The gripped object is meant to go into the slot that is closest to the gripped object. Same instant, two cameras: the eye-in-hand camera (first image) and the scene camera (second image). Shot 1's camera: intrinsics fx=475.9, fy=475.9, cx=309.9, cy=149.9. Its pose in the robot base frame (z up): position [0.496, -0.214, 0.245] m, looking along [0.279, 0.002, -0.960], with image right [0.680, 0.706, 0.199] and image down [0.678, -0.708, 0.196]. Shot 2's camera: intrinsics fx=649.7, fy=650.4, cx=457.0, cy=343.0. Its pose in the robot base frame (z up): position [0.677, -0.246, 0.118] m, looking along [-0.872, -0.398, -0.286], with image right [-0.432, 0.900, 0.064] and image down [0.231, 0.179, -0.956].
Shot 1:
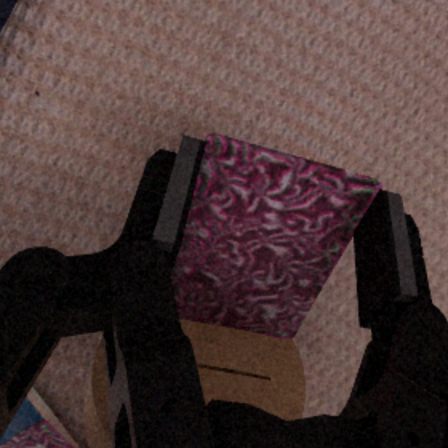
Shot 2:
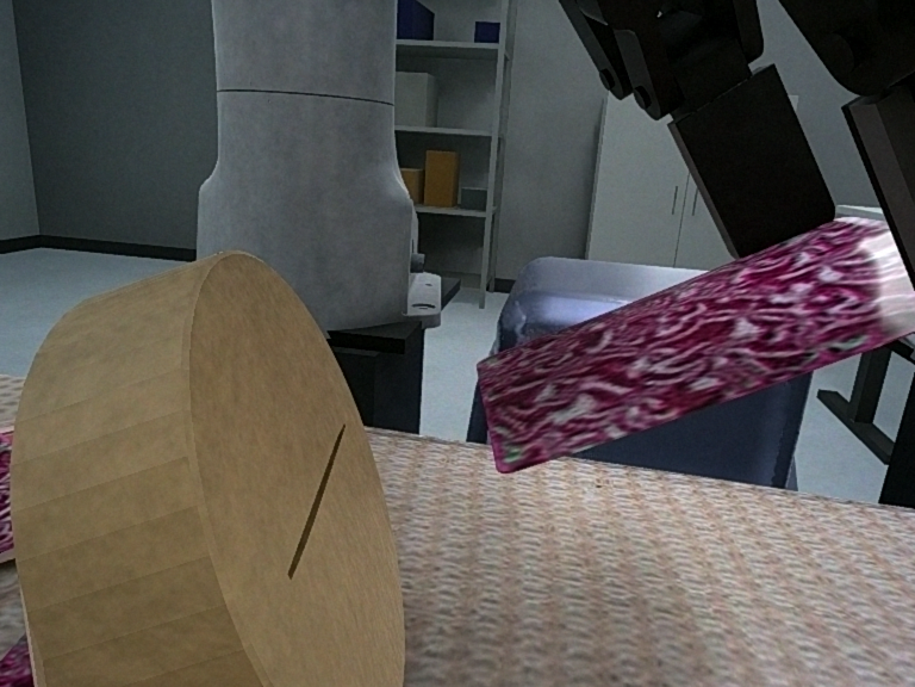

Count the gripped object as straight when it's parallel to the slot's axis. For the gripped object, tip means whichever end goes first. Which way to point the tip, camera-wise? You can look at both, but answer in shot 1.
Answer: Toward the camera.
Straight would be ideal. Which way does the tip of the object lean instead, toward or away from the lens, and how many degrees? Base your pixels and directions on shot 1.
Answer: Away from the lens, 3°
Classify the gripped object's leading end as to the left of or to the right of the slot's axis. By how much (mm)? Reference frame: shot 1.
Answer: left, 1 mm
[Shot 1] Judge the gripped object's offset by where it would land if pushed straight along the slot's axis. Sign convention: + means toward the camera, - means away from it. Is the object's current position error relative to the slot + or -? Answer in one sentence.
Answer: The error is +.
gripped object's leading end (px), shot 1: (223, 326)
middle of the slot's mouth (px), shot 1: (207, 366)
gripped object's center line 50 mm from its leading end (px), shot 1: (262, 241)
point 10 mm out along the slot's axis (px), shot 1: (213, 353)
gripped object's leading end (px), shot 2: (484, 407)
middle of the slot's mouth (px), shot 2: (323, 484)
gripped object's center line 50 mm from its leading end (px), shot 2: (742, 309)
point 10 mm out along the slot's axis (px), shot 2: (373, 468)
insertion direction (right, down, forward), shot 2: [-0.95, 0.31, 0.06]
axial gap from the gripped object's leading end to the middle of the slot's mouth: 33 mm
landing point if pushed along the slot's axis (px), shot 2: (317, 460)
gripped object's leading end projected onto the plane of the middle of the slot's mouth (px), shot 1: (202, 375)
